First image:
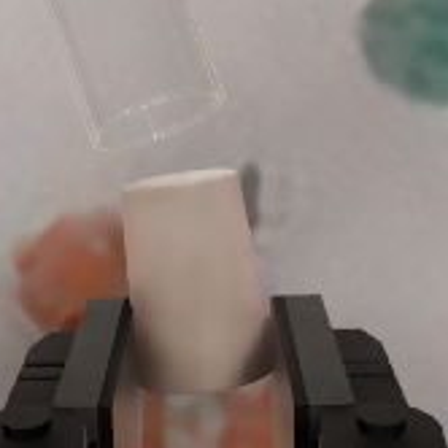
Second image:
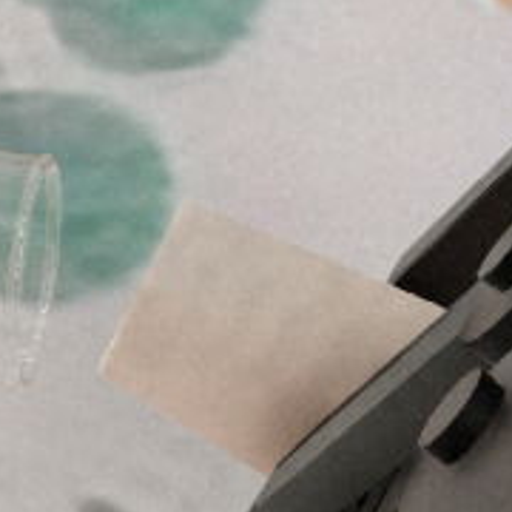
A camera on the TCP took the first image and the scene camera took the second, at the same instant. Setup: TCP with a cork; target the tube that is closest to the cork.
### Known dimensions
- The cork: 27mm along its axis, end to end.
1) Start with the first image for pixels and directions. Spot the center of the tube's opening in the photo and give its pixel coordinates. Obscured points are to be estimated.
(159, 122)
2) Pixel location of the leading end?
(178, 178)
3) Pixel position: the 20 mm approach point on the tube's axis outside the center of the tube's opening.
(209, 260)
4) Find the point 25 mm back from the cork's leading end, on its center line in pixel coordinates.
(206, 359)
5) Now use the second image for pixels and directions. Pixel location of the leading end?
(140, 284)
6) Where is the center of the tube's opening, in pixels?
(40, 273)
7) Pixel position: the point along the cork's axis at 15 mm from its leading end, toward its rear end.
(309, 372)
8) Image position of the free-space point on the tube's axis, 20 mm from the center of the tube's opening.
(286, 306)
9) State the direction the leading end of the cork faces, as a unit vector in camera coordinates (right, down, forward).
[-0.88, -0.45, 0.15]
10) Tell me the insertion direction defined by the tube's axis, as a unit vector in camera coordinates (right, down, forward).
[-0.97, -0.11, 0.21]
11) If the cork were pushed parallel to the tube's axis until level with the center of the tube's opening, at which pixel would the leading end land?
(39, 270)
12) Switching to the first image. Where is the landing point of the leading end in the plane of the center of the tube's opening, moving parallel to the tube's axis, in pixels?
(158, 122)
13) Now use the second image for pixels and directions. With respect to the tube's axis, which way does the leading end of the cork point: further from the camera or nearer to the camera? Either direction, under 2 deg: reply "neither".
Nearer
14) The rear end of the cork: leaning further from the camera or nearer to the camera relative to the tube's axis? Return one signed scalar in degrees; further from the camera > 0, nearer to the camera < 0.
+5.3
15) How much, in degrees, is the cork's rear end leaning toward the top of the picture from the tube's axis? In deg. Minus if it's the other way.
-19.9
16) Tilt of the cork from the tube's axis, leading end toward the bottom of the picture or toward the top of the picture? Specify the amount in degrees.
Up, 19.9 deg
